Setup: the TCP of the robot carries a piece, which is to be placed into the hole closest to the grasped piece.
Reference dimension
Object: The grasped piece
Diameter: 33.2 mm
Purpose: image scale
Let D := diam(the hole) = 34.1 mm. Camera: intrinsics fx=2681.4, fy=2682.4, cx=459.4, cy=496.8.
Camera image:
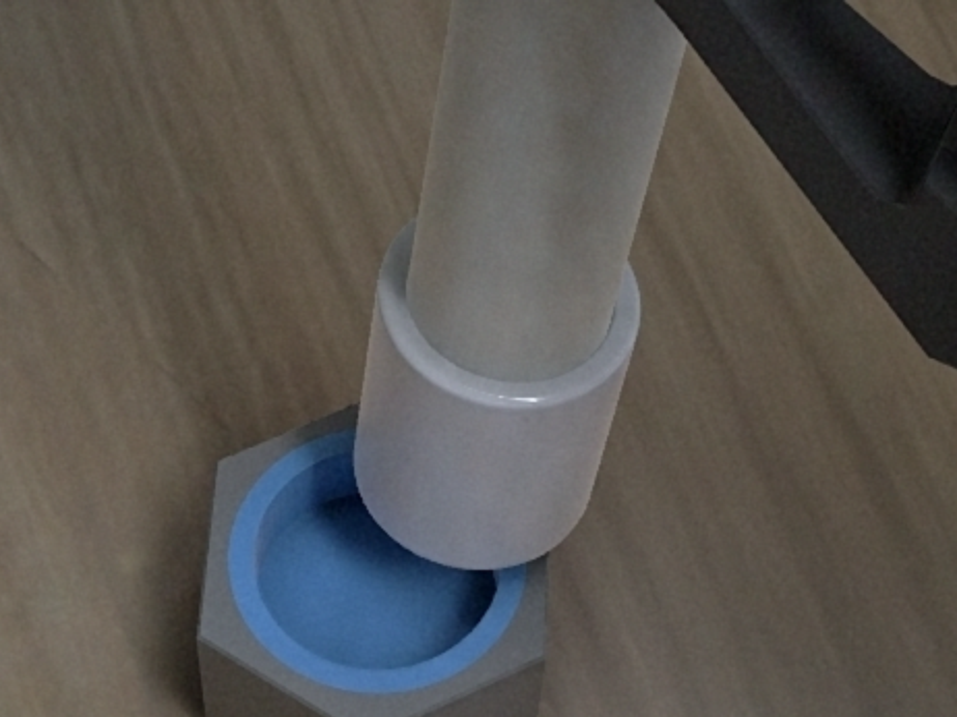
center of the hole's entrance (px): [377, 556]
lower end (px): [472, 469]
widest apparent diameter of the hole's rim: 248 px
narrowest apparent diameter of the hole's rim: 220 px
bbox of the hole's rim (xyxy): [253, 448, 501, 669]
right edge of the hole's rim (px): [501, 563]
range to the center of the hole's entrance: 36.9 cm
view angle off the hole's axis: 27°
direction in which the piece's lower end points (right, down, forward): [-0.11, 0.51, 0.85]
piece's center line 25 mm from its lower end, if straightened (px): [479, 376]
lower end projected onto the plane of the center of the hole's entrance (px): [471, 482]
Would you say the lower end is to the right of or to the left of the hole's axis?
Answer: right
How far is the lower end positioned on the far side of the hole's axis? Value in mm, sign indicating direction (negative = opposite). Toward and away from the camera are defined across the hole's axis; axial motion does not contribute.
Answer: +12
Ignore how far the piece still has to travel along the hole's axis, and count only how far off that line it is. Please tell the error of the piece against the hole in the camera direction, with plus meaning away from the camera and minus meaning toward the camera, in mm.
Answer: +12 mm
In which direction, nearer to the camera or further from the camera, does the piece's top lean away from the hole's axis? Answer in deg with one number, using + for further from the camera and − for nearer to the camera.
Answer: +3
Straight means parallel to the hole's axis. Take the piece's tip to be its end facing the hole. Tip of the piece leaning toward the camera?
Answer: Yes
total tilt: 5°
